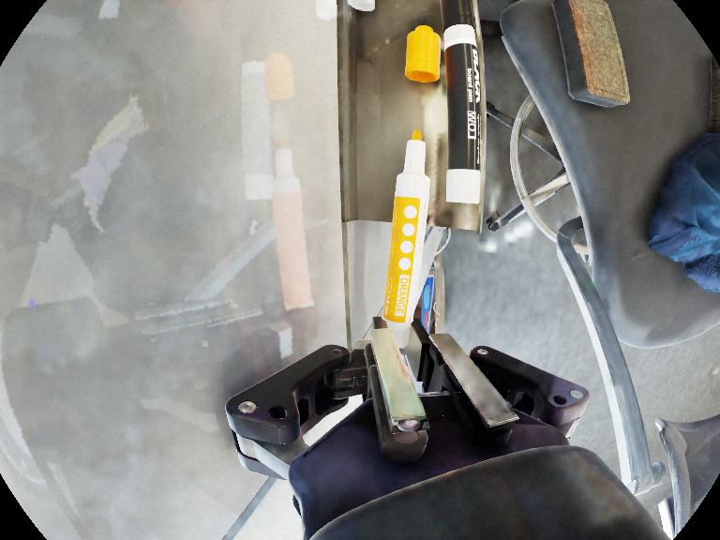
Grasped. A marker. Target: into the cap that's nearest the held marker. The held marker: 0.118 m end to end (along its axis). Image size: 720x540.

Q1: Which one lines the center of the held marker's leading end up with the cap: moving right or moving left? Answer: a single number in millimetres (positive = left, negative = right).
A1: -0.7
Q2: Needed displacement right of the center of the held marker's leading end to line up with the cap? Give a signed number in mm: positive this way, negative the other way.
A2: +0.7
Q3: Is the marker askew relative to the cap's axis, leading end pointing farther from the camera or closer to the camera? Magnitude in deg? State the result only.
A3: farther, 5°
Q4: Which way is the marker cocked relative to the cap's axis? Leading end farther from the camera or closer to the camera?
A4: farther
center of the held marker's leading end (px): (417, 130)
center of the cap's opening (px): (422, 76)
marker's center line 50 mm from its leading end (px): (409, 226)
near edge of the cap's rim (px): (422, 71)
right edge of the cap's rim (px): (435, 77)
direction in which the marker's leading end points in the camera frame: [0.08, -0.97, -0.23]
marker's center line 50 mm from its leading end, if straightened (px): (408, 225)
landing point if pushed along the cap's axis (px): (420, 76)
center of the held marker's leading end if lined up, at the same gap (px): (418, 130)
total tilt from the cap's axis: 5°
